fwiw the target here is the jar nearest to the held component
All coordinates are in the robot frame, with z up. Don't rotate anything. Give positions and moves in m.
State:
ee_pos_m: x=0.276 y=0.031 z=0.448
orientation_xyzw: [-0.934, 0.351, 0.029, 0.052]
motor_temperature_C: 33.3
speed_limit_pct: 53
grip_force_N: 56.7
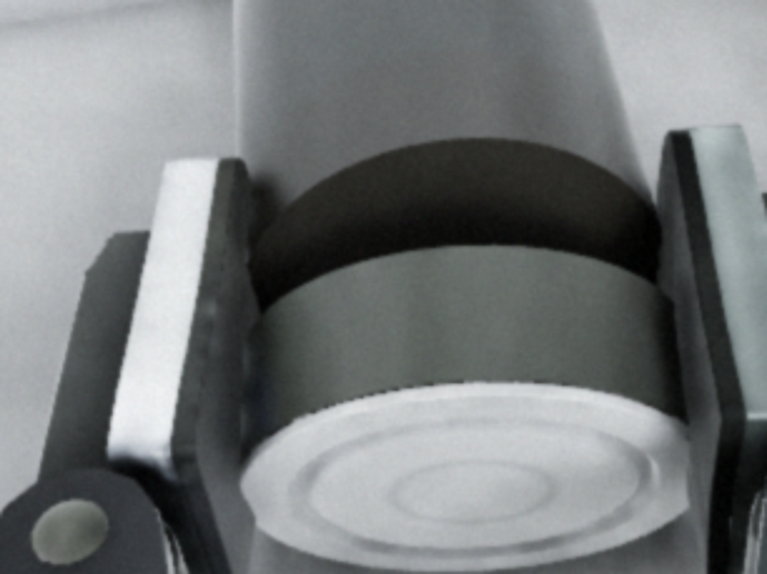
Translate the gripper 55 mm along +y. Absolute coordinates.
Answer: x=0.276 y=0.086 z=0.448
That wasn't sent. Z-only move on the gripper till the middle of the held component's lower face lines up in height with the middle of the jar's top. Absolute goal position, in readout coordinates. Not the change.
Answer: x=0.276 y=0.031 z=0.441
